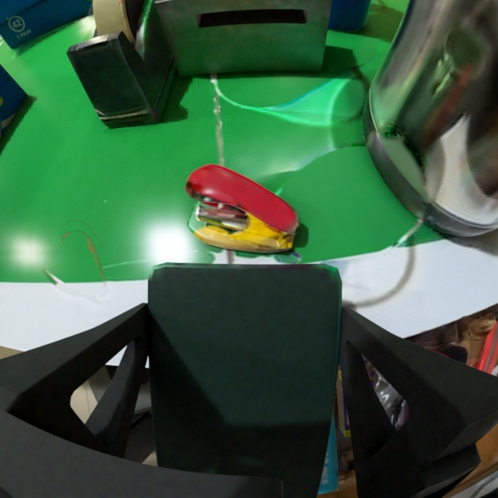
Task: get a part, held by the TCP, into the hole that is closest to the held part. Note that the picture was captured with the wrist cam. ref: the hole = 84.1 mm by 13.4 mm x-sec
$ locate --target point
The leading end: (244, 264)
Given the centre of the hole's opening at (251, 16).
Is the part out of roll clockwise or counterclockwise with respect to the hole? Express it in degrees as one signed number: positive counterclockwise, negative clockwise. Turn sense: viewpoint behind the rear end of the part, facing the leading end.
-3

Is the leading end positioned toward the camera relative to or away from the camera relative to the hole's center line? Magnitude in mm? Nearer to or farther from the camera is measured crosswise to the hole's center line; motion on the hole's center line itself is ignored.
Away, 0.1 mm

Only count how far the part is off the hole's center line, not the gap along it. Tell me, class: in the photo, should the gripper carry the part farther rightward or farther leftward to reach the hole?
It should carry it farther rightward.

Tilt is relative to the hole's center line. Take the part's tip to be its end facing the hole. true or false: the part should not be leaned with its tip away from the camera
false

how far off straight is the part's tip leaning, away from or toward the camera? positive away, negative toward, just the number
-9°

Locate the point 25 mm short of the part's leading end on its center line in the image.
(243, 324)

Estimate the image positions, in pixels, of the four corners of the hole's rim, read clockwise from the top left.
(194, 14), (308, 9), (307, 23), (198, 28)

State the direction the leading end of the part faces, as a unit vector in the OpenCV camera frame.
[0.01, -0.98, 0.18]

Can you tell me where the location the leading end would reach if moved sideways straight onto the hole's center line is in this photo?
(251, 264)

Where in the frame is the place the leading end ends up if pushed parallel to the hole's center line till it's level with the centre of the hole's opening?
(247, 16)
